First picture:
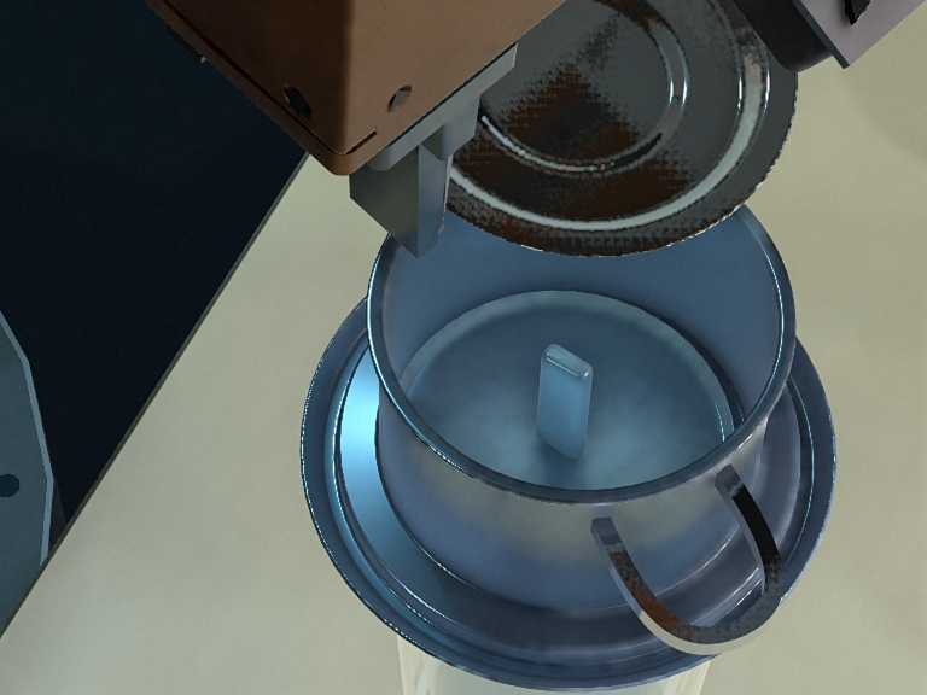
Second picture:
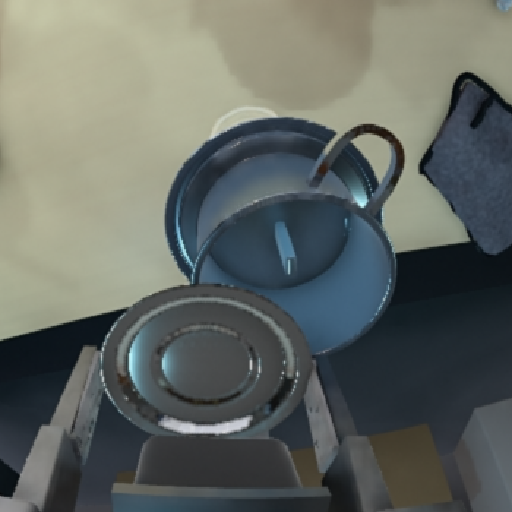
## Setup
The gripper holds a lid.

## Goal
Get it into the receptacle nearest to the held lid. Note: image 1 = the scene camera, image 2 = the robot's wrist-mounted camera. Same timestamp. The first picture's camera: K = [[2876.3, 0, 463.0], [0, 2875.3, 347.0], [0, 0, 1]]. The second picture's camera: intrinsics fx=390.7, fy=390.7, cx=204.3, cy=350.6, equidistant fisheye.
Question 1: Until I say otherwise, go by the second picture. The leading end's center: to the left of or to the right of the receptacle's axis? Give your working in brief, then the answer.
Leading end at (205, 365), receptacle at (297, 291)
Gap along the axis ≈ 7.2 mm
Pushed straight in, it lands at (205, 351)
Its miss has a component of 97.9 px to the left
Scale that way ≈ 2.87 px/mm
Offset = 97.9 / 2.87 = 34.1 mm
Answer: left
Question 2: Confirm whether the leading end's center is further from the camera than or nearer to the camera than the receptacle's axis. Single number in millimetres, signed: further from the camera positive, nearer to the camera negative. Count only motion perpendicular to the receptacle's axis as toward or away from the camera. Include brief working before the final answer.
The second picture: leading end at (205, 365), receptacle at (297, 291)
The first picture: leading end at (573, 80), receptacle at (581, 312)
Let g be the gap along the axis, d the offset away from the second picture's camera, and s the offset to the right in the second picture
s ≈ -34.1 mm
In the second picture it looks 16.6 mm out along the axis: 0.62 g + 0.76 d + 0.16 s = 16.6
In the first picture it looks -5.1 mm across the axis (right is positive): -0.89 d - 0.46 s = -5.1
Solving: g = 6.9 mm, d = 23.4 mm
Answer: 23.4
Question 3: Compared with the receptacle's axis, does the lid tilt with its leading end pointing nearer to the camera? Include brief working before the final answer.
If it were straight, the lid would be seen about 48° from end-on
It's seen about 40° from end-on
Its tail end leans 48 - 40 = 8° nearer to the camera, so its leading end points further from the camera
Answer: no
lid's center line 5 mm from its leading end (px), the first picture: (577, 65)
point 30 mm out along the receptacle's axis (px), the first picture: (591, 212)
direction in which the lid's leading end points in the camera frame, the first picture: [-0.12, 0.42, 0.90]
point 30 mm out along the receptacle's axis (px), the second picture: (315, 357)
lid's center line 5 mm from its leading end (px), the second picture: (205, 374)
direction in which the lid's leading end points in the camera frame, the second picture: [0.01, -0.61, 0.79]
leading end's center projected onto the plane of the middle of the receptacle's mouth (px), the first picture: (571, 104)
